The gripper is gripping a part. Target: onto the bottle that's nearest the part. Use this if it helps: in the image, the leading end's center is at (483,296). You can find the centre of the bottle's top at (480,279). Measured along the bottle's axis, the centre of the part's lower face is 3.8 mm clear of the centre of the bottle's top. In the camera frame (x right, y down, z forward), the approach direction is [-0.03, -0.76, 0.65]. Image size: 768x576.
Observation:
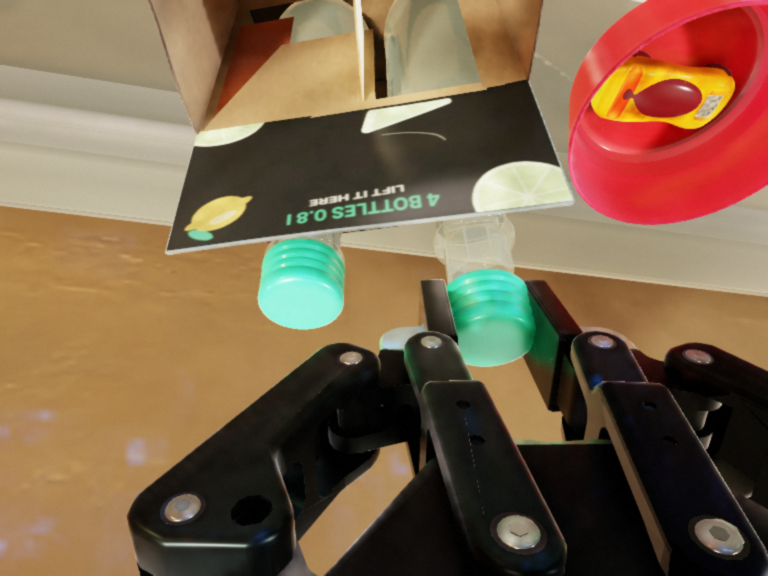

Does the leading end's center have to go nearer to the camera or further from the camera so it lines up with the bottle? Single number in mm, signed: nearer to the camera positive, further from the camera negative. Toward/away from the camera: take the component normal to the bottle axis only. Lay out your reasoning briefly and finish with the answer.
Leading end at (483,296), bottle at (480,279)
Gap along the axis ≈ 3.8 mm
Pushed straight on, it lands at (481,286)
Its miss has a component of 7.4 px further from the camera
Scale that way ≈ 2.15 px/mm
Offset = 7.4 / 2.15 = 3.4 mm
So: 3.4
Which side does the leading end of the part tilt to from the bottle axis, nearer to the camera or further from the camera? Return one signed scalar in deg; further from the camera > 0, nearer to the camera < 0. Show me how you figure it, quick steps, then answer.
If it were straight, the part would be seen about 52° from end-on
It's seen about 51° from end-on
Its rear end leans 52 - 51 = 1° nearer to the camera, so its leading end points further from the camera
So: 1
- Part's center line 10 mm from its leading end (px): (487,323)
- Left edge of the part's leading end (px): (439,303)
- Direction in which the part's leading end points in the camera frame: [-0.01, -0.76, 0.65]
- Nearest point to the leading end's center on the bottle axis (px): (482,289)
